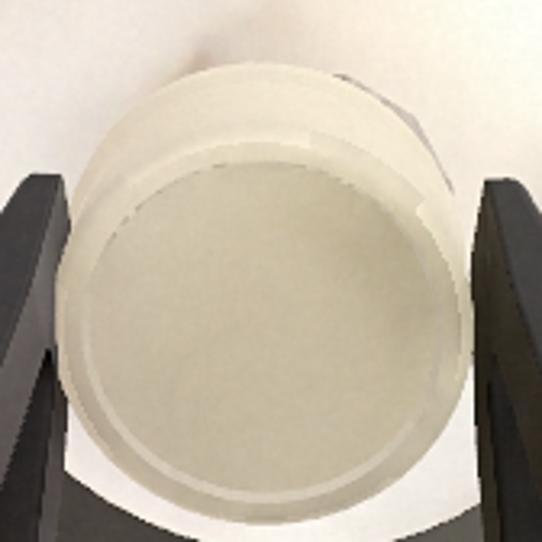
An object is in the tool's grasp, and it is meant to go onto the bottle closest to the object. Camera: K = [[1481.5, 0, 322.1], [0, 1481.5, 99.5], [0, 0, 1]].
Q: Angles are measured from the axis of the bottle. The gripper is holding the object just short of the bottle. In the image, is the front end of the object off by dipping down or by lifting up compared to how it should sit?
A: up

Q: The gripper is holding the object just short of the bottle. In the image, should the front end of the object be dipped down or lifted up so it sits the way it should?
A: down

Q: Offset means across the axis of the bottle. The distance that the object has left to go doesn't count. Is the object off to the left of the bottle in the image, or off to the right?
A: It's off to the left.

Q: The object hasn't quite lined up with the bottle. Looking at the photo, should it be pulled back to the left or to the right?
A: It should be pulled back to the right.

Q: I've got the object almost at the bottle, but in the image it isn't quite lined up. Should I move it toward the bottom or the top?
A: top
